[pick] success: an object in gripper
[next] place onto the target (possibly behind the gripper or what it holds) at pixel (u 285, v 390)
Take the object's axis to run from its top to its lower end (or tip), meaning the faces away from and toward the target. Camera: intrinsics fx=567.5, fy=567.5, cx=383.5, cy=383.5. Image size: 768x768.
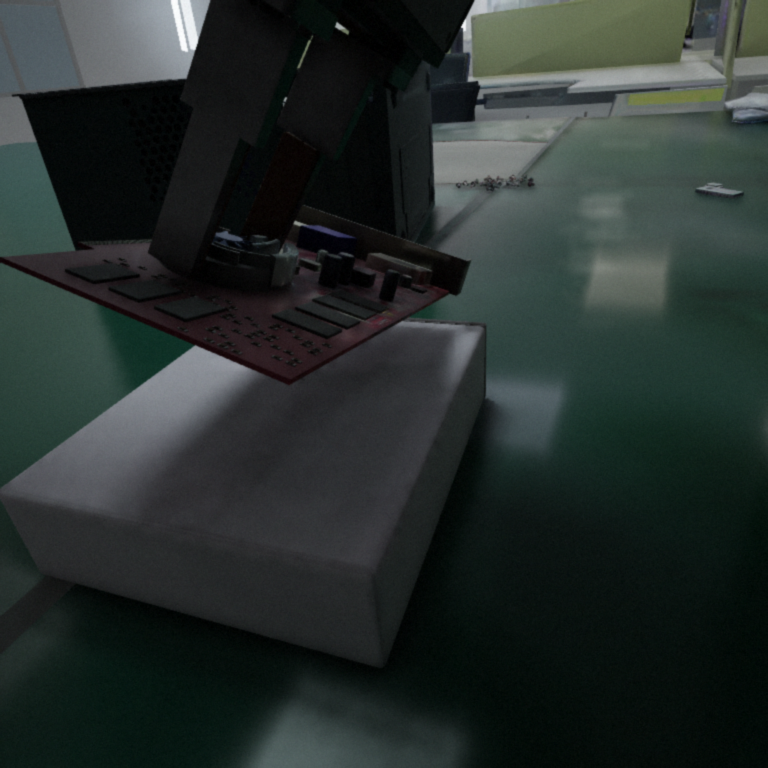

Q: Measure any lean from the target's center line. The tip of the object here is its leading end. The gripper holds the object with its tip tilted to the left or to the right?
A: The tip is tilted to the left.
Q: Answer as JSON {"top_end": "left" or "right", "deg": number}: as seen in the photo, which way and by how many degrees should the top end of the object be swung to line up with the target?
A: {"top_end": "left", "deg": 20.9}
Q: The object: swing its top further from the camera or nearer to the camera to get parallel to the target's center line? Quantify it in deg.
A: nearer, 2.2°
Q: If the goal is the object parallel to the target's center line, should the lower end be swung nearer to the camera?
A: no
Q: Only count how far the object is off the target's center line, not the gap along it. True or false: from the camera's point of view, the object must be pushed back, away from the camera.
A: False
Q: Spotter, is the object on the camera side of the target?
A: No
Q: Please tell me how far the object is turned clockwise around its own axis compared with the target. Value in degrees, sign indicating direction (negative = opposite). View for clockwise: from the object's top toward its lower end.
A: +1.0
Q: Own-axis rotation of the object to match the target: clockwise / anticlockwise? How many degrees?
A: anticlockwise, 1.0°
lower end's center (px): [285, 279]
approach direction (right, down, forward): [0.08, 0.86, 0.50]
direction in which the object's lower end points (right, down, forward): [-0.26, 0.89, 0.38]
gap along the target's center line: 49 mm
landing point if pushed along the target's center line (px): [303, 384]
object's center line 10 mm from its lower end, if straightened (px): [280, 255]
